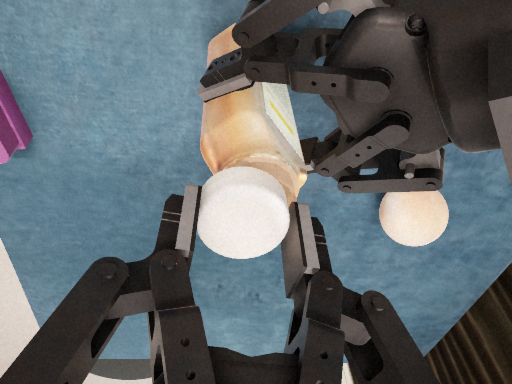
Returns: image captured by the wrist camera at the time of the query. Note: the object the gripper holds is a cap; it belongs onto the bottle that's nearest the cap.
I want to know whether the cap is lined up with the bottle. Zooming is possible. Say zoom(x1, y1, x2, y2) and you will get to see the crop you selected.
zoom(110, 70, 330, 290)
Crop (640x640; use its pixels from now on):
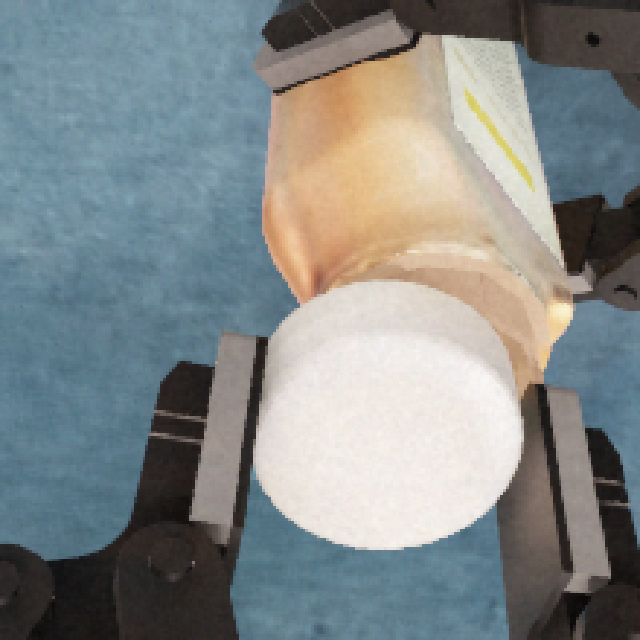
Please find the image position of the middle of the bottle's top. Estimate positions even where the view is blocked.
[435, 389]
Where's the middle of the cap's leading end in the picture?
[384, 390]
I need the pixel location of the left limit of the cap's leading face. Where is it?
[254, 399]
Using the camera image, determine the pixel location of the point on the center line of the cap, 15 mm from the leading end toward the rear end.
[388, 450]
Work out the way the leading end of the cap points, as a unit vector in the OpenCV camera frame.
[-0.07, -0.56, 0.82]
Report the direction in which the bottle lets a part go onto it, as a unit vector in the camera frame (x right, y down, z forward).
[-0.05, -0.68, 0.74]
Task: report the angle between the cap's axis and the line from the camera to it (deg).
36°
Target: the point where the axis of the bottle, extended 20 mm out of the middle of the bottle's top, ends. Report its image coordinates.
[442, 481]
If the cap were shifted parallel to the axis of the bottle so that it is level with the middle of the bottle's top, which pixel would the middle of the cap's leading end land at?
[383, 368]
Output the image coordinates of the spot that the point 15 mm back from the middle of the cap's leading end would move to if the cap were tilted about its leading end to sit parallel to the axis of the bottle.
[386, 460]
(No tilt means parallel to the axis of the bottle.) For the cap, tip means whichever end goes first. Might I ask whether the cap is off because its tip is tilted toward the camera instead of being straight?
No
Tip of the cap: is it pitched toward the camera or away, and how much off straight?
Away, 8°
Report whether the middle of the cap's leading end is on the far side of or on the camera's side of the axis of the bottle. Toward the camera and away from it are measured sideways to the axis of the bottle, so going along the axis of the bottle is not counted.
Camera's side
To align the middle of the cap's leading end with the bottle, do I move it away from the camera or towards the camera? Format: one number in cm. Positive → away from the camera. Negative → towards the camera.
0.5
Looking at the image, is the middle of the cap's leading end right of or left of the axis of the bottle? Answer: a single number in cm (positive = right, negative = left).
-0.8
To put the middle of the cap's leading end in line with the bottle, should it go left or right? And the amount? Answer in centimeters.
Right, 0.8 cm
